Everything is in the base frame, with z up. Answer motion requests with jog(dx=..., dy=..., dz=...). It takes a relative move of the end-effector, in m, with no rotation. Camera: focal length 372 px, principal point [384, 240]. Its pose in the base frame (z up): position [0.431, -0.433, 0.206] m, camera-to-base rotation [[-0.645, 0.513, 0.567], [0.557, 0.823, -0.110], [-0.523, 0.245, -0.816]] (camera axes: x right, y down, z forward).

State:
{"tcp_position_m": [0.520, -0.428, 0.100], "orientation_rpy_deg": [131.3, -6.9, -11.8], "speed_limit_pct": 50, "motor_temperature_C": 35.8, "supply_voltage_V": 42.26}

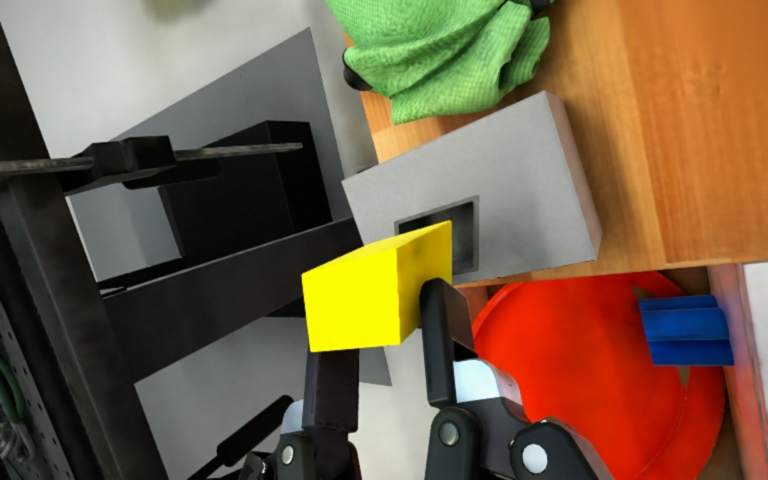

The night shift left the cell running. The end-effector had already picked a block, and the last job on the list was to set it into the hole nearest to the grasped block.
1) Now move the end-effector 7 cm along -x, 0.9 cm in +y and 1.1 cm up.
jog(dx=-0.070, dy=0.009, dz=0.011)
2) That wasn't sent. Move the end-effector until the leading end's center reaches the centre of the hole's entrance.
jog(dx=0.003, dy=-0.003, dz=-0.033)
